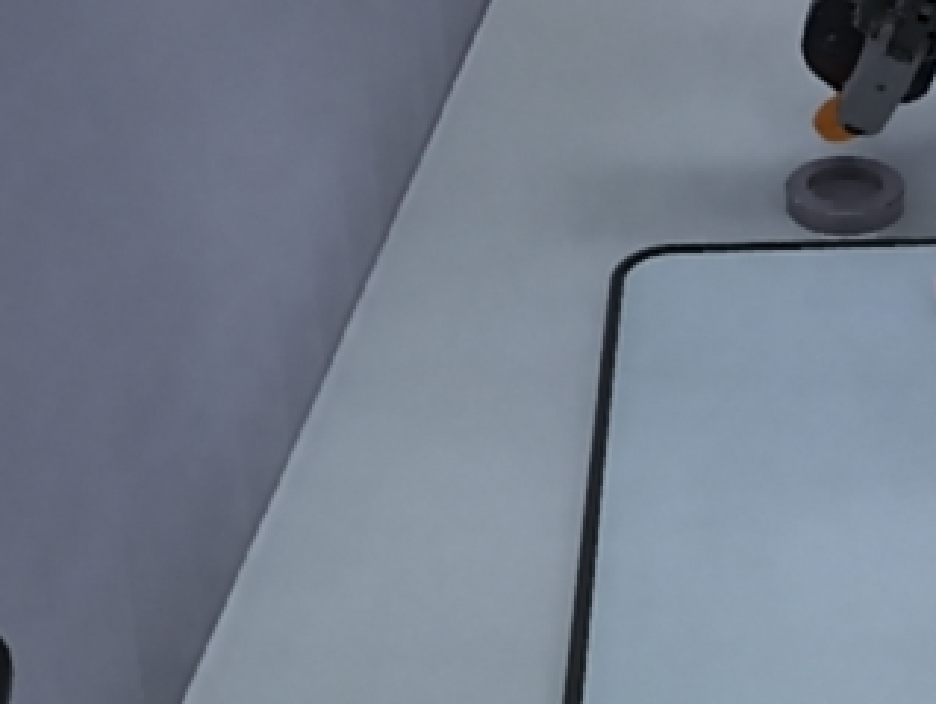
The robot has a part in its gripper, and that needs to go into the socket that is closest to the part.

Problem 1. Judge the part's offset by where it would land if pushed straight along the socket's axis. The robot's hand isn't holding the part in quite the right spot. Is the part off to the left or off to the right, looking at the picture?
It's off to the right.
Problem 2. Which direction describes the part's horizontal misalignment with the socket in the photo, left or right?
Right
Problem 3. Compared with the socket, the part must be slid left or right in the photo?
Left
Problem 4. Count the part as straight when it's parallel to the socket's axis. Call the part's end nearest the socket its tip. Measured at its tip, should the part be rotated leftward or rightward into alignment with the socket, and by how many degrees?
Leftward, 21°
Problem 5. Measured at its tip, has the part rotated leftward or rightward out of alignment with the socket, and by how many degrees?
Rightward, 21°
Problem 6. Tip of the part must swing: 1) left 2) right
1
